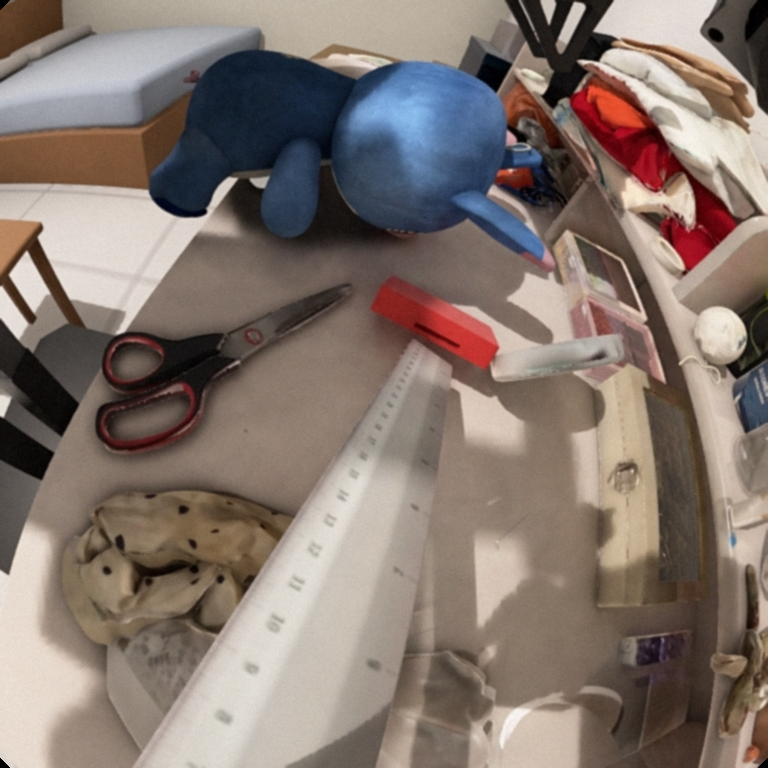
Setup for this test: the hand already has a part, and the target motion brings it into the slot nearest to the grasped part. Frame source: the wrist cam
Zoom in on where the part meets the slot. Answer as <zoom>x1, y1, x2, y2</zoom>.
<zoom>360, 300, 520, 460</zoom>
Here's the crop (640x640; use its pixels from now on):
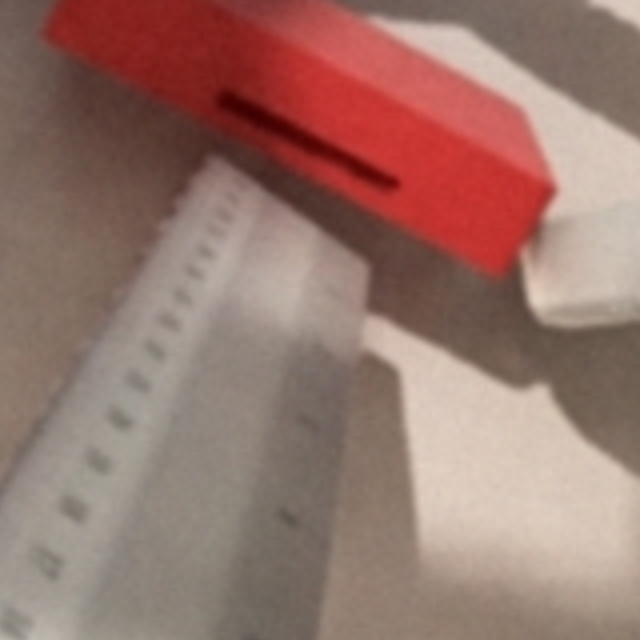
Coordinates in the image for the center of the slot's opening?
(308, 142)
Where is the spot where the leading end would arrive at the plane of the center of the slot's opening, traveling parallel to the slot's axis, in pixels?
(287, 209)
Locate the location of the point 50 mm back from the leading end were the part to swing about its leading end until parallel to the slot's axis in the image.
(273, 335)
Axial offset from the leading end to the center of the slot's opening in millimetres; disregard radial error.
2 mm
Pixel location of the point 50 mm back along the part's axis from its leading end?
(255, 306)
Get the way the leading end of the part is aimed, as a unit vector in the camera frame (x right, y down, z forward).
[0.21, -0.33, 0.92]
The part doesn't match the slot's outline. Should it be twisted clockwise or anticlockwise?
anticlockwise
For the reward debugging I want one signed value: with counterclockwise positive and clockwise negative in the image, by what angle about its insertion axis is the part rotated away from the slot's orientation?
-7°
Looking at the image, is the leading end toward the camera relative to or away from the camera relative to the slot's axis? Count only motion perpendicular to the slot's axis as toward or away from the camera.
away
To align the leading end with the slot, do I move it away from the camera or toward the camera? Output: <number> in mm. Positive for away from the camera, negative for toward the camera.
-12
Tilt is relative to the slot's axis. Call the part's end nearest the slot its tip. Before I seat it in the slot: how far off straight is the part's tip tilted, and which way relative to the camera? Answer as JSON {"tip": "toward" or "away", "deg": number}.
{"tip": "away", "deg": 4}
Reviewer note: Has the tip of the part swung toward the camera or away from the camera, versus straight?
The tip has swung 4° away from the camera.
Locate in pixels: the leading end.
(287, 213)
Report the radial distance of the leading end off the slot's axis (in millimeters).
12 mm
